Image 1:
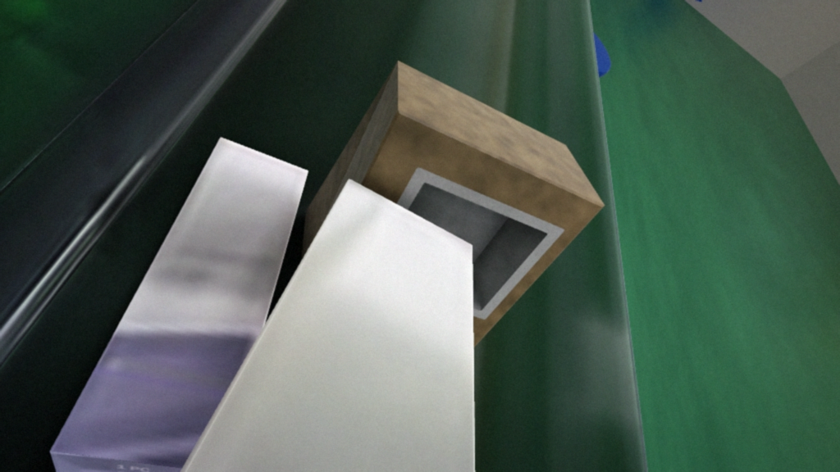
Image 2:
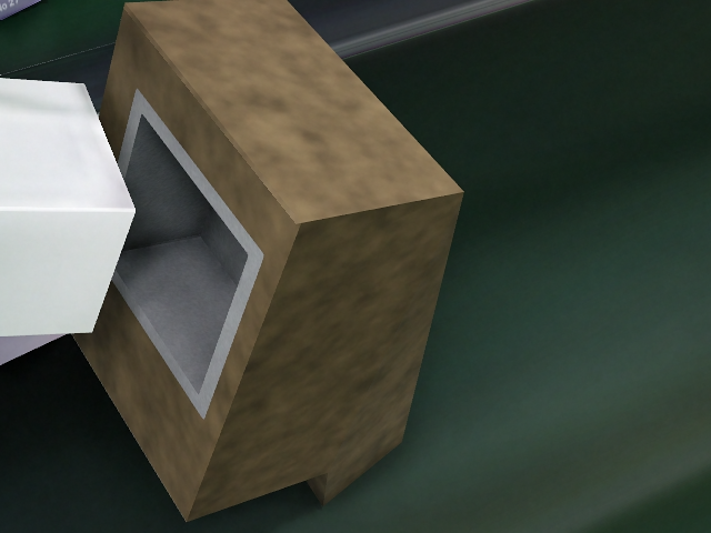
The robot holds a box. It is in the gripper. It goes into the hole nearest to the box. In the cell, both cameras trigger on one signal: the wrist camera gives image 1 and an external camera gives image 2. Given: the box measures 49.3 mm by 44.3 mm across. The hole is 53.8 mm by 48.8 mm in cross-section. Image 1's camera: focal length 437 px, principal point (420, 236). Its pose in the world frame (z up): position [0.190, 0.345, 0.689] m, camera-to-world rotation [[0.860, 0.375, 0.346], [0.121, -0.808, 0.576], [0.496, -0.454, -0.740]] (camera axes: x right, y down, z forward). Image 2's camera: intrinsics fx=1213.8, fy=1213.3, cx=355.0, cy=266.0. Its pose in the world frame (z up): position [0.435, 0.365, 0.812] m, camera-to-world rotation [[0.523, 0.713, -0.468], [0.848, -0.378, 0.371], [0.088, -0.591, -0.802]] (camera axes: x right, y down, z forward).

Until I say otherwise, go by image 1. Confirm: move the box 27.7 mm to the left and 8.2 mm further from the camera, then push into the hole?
No. That move goes the wrong way. Swing the box's back end 7 degrees to the right and 8 degrees further from the camera, pivoting on its leading end. Roll it 2 degrees anticlockwise, as seen from its back end. Shift the box 27.7 mm to the right and 8.2 mm further from the camera. Then push it straight in.
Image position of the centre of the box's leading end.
(384, 257)
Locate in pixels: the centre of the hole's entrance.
(456, 254)
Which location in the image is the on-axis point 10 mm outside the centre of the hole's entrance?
(459, 272)
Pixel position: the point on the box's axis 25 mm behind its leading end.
(371, 300)
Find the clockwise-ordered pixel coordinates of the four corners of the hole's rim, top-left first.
(424, 182), (548, 233), (481, 311), (369, 274)
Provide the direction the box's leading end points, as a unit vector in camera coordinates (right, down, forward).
[0.10, -0.52, 0.85]
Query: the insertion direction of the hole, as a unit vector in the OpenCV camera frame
[-0.04, -0.63, 0.78]
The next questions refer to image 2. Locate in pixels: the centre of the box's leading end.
(87, 207)
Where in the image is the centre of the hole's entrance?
(170, 254)
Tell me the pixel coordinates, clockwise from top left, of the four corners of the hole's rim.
(141, 112), (248, 255), (198, 395), (105, 254)
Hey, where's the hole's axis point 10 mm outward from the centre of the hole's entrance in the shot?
(135, 261)
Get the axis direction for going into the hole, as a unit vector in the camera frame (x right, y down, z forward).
[0.78, -0.18, 0.60]
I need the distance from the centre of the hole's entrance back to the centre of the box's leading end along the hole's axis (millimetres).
8.2
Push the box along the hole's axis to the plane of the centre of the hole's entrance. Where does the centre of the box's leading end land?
(115, 203)
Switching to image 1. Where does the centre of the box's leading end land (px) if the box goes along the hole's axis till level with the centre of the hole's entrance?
(384, 243)
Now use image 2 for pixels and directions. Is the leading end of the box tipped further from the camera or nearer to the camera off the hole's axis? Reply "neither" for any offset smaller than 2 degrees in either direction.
nearer
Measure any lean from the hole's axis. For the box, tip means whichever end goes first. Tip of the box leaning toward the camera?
Yes
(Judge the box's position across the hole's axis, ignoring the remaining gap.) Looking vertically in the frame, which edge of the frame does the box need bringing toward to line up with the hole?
The bottom edge
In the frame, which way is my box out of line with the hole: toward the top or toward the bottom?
top
